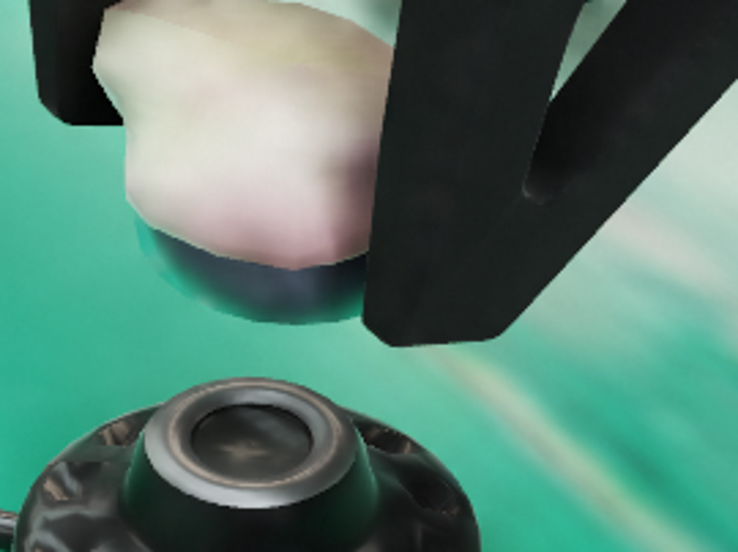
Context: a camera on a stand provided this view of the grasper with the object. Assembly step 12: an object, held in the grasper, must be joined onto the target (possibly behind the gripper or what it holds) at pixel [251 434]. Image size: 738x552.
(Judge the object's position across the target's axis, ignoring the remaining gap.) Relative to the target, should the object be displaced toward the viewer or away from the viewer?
Toward the viewer

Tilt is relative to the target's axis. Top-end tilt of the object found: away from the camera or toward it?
The top end is tilted 5° toward the camera.

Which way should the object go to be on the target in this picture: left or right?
left
